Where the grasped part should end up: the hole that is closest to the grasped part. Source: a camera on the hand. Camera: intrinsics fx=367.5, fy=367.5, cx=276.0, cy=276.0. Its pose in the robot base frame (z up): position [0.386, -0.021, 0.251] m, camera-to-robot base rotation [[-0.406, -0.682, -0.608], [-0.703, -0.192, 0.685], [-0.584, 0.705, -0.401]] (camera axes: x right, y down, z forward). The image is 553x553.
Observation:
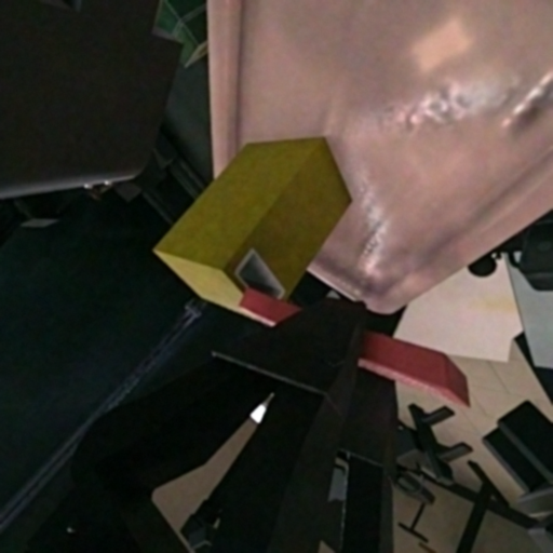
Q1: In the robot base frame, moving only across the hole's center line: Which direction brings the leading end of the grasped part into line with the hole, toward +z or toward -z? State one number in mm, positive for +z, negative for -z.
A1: -11.0
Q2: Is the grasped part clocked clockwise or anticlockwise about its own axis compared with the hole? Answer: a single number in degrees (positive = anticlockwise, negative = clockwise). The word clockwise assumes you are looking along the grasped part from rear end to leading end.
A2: +13
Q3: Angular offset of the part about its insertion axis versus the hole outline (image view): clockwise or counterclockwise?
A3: counterclockwise
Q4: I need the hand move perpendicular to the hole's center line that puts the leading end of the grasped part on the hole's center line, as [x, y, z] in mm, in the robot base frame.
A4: [0.8, 0.0, -11.0]
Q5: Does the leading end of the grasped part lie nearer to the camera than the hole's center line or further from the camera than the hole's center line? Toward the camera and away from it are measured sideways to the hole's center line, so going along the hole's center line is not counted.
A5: Nearer
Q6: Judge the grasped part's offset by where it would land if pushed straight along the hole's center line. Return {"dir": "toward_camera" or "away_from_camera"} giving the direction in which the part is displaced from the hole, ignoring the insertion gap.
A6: {"dir": "toward_camera"}
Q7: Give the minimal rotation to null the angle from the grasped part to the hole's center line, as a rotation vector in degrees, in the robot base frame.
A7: [1, 0, 0]
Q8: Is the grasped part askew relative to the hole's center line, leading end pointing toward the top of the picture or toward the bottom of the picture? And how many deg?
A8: 0°
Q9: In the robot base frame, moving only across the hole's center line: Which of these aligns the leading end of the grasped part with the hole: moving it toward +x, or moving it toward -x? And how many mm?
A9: 0.8 mm +x
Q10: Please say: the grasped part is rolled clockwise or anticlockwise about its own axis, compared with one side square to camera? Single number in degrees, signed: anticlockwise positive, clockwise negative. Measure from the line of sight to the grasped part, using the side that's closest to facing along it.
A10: -7
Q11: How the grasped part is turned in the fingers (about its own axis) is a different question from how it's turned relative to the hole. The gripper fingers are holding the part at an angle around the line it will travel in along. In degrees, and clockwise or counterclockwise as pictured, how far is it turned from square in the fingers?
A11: 18 degrees, counterclockwise
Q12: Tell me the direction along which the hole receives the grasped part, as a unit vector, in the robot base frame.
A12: [0.00, 1.00, 0.00]
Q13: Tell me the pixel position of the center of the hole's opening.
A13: [261, 282]
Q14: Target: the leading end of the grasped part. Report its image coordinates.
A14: [260, 307]
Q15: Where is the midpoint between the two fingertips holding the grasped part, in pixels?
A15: [374, 328]
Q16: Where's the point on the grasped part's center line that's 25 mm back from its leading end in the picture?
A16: [306, 325]
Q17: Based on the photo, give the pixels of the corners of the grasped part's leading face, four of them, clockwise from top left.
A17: [246, 285], [282, 308], [273, 327], [236, 306]
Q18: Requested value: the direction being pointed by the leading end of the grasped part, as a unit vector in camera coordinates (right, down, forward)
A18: [-0.69, -0.20, 0.69]
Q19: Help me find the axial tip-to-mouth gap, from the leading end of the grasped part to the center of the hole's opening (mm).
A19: 8.7
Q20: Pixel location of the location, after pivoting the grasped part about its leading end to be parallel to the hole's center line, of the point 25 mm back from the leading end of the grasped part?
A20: [307, 325]
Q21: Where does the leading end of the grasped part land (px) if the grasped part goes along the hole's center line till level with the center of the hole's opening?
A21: [246, 302]
